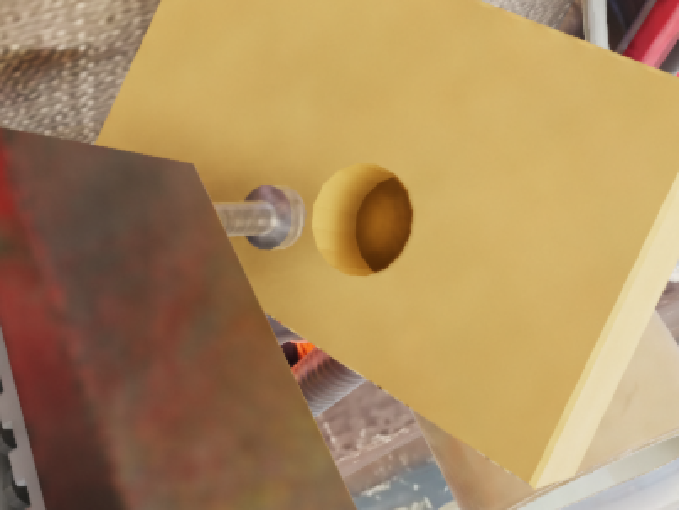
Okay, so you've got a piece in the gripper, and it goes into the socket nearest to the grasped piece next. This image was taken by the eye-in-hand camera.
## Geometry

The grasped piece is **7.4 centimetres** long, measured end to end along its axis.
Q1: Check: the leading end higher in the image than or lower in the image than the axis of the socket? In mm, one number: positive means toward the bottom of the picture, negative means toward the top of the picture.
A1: 1
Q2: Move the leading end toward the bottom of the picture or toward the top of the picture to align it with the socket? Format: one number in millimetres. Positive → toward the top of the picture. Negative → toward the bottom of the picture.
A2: 1
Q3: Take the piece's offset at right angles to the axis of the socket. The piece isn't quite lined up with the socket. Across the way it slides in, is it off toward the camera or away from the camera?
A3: away
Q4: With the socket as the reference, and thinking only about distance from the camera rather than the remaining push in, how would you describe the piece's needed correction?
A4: Closer to the camera
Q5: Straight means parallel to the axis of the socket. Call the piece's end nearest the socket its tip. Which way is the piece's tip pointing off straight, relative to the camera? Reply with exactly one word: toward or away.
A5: toward
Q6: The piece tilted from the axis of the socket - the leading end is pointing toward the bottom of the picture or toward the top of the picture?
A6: up
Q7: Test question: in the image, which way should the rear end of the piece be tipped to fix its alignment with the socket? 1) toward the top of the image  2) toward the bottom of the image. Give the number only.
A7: 1
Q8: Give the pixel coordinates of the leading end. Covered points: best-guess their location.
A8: [284, 216]
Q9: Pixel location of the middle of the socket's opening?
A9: [361, 219]
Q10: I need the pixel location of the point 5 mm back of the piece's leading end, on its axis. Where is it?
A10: [258, 217]
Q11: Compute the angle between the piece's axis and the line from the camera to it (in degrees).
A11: 34.4
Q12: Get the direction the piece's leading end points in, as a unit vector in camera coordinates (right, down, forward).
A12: [0.62, 0.10, 0.78]
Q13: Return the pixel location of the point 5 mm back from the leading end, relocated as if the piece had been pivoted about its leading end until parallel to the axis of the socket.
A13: [262, 212]
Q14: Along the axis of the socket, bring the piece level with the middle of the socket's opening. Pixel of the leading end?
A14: [310, 221]
